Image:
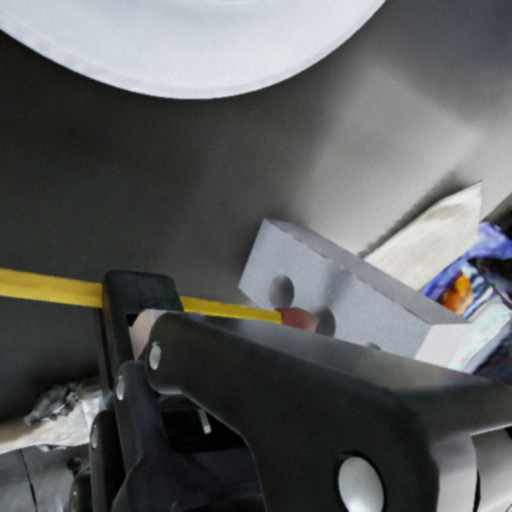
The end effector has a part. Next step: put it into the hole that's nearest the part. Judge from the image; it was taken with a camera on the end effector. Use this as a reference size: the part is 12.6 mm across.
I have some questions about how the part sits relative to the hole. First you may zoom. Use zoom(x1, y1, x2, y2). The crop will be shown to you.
zoom(200, 250, 340, 390)
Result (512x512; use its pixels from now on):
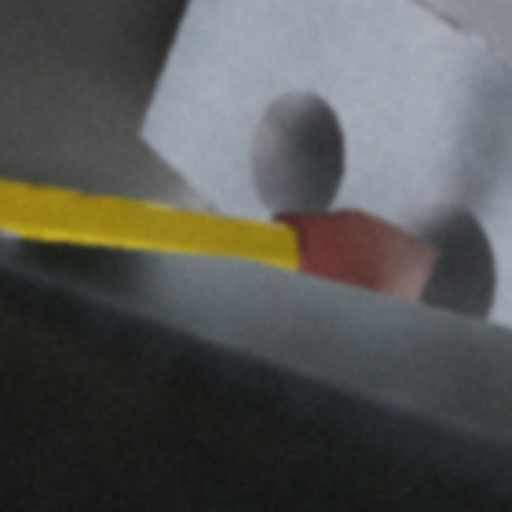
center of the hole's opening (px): (435, 273)
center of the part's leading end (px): (424, 276)
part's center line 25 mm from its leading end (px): (252, 252)
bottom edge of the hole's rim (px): (439, 351)
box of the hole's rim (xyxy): [379, 196, 496, 351]
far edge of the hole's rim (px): (379, 275)
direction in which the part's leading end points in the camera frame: [0.82, 0.20, 0.54]
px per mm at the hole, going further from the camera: 6.5
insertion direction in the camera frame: [0.77, 0.10, 0.63]
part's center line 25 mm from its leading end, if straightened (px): (264, 280)
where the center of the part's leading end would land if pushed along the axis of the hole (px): (438, 275)
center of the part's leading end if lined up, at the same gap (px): (421, 273)
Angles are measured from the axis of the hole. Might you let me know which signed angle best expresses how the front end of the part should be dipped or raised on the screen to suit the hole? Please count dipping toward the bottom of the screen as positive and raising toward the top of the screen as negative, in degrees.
-7°
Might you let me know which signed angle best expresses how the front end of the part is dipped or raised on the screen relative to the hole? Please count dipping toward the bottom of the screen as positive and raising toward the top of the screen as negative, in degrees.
+7°
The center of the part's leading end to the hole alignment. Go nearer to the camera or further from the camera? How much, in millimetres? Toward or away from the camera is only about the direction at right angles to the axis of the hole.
0 mm
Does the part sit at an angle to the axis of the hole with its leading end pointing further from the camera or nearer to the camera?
nearer
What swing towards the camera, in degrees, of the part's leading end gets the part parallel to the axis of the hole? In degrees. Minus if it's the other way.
-5
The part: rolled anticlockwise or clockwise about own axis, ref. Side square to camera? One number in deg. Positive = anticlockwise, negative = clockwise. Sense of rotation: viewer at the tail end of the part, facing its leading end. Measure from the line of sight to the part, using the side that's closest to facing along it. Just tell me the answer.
-28
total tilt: 8°
